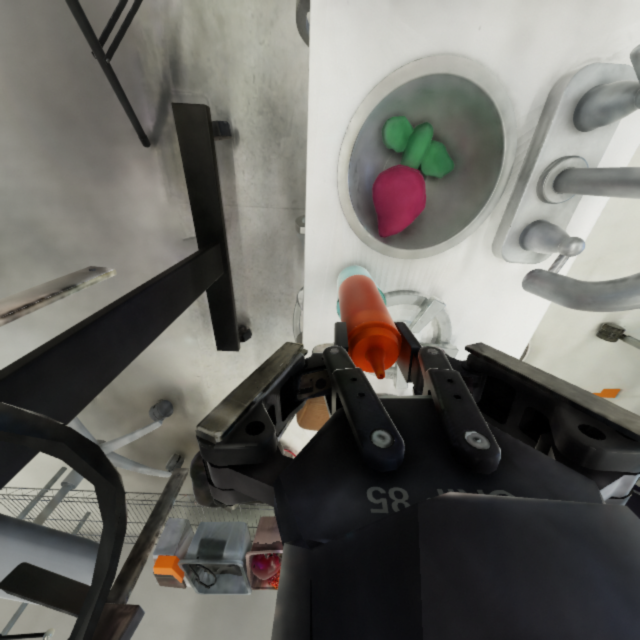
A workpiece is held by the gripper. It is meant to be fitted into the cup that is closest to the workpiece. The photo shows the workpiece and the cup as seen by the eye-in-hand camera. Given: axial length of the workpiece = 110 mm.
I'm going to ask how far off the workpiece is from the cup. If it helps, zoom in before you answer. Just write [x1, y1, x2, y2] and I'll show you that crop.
[250, 240, 440, 430]
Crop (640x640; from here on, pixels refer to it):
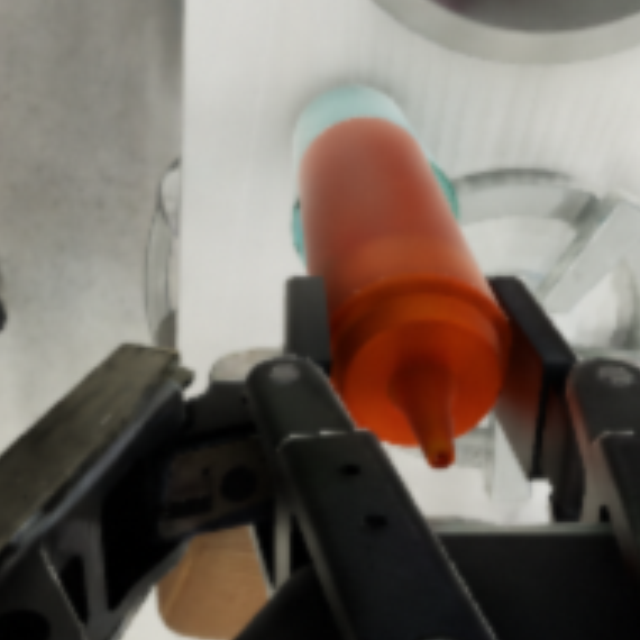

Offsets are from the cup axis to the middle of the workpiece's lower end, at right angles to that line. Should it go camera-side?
No.

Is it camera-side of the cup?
Yes.

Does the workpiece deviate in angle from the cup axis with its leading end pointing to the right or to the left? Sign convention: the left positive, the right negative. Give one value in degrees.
0

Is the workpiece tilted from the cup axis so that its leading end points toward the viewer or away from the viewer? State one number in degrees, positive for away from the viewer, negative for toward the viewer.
+1

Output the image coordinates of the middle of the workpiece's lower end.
(361, 176)

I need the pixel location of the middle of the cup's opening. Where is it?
(375, 225)

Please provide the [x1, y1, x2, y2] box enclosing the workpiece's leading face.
[297, 114, 426, 233]

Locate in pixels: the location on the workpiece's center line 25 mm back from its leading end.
(373, 218)

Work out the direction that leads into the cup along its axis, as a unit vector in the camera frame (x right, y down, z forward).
[0.01, -0.49, 0.87]

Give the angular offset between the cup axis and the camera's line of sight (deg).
28

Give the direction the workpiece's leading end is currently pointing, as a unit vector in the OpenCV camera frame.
[0.02, -0.49, 0.87]

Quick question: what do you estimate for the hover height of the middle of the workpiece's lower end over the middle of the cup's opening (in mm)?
8.3

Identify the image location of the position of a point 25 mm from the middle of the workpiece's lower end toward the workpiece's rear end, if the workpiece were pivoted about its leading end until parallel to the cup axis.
(373, 218)

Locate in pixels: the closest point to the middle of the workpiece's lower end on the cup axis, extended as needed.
(379, 239)

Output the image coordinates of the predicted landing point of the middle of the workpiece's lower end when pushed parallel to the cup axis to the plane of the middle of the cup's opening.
(357, 164)

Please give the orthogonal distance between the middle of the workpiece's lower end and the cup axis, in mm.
19.6
